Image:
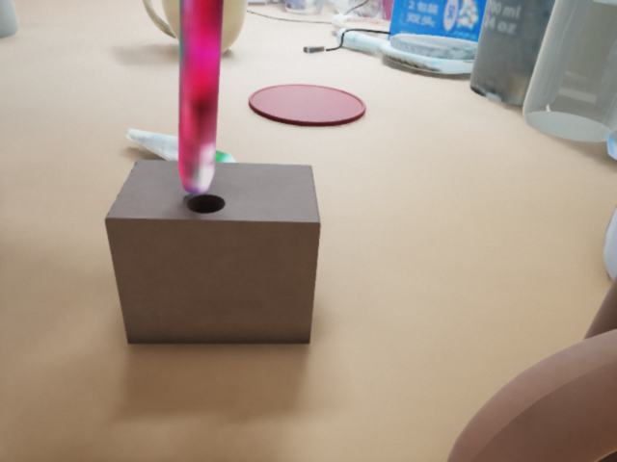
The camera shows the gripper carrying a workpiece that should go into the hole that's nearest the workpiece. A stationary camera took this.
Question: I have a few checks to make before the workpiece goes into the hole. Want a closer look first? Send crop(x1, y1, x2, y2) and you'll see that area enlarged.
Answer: crop(100, 90, 310, 300)
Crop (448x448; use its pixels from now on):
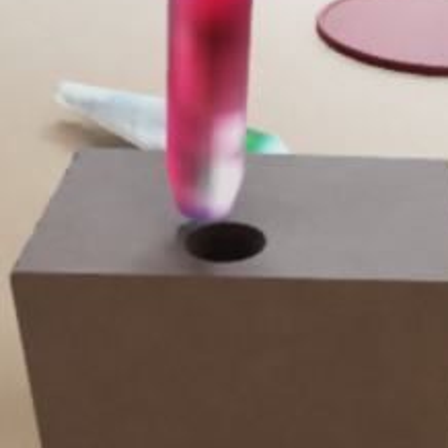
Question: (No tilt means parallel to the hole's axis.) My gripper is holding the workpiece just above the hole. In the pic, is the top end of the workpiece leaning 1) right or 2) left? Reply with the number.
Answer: 1
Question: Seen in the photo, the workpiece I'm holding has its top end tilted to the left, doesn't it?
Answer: No
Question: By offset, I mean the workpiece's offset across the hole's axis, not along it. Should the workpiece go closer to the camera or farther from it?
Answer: Closer
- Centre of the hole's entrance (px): [225, 241]
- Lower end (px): [204, 207]
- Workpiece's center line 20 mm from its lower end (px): [208, 80]
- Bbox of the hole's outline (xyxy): [184, 222, 266, 262]
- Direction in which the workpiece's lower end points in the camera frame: [-0.15, 0.82, 0.55]
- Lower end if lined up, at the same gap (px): [224, 225]
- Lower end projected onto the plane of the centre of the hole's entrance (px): [205, 223]
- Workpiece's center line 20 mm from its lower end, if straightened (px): [195, 78]
